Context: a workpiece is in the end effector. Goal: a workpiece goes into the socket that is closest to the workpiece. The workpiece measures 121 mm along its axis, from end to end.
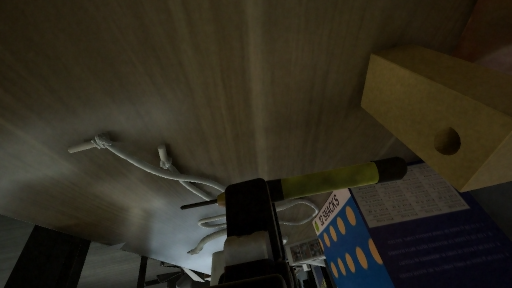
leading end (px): (402, 167)
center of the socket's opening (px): (446, 141)
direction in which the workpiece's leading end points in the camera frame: [0.98, -0.17, -0.13]
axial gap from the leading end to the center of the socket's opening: 25 mm
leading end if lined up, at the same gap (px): (397, 153)
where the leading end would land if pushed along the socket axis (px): (452, 155)
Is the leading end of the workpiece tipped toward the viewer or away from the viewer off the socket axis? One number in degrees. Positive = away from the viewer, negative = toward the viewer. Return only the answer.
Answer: -6.3
